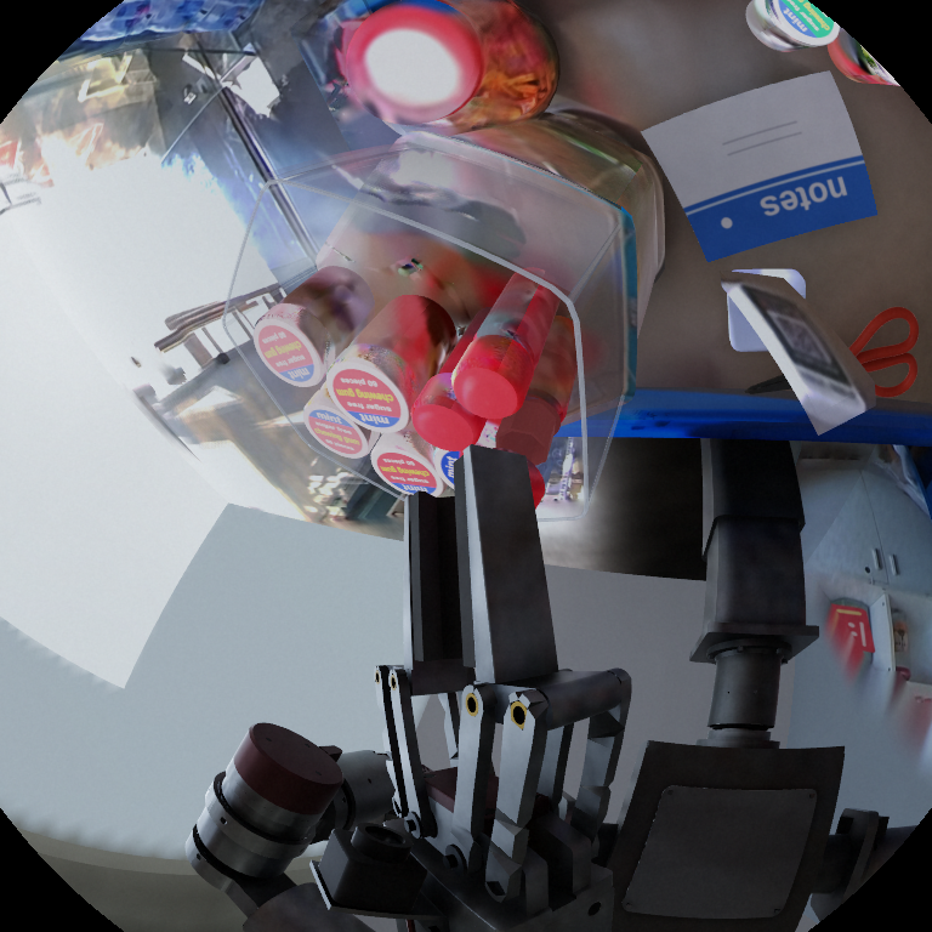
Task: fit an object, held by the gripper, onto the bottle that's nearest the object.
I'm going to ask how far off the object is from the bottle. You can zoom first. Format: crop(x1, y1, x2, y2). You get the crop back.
crop(440, 380, 570, 510)
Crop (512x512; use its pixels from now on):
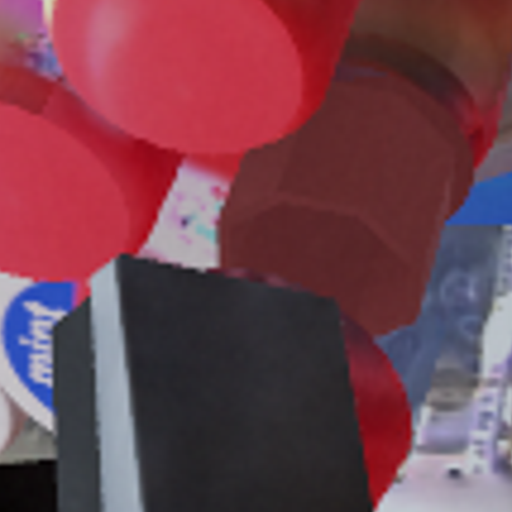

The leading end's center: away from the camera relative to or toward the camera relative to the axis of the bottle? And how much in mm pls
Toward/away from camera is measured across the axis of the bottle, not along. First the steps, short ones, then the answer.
Leading end at (275,386), bottle at (317,272)
Gap along the axis ≈ 17.1 mm
Pushed straight on, it lands at (320,258)
Its miss has a component of 14.0 px toward the camera
Scale that way ≈ 6.11 px/mm
Offset = 14.0 / 6.11 = 2.3 mm
Answer: Toward, 2.3 mm

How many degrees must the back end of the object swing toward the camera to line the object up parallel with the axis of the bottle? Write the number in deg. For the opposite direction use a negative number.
-7

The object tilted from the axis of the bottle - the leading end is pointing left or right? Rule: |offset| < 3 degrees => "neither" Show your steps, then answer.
Leading end at (275,386)
10 mm back along its center line: (229,453)
If it were straight, that would be at (246,469)
The difference has a component of 21.0 px left
At about 10.7 px/mm, that's 21.0 / 10.7 = 2.0 mm
Its back end leans asin(2.0 / 10) = 12° that way, so its leading end points right
Answer: Right
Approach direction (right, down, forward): [0.34, -0.76, 0.56]
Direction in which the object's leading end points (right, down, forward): [0.50, -0.61, 0.61]
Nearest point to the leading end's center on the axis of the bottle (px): (273,399)
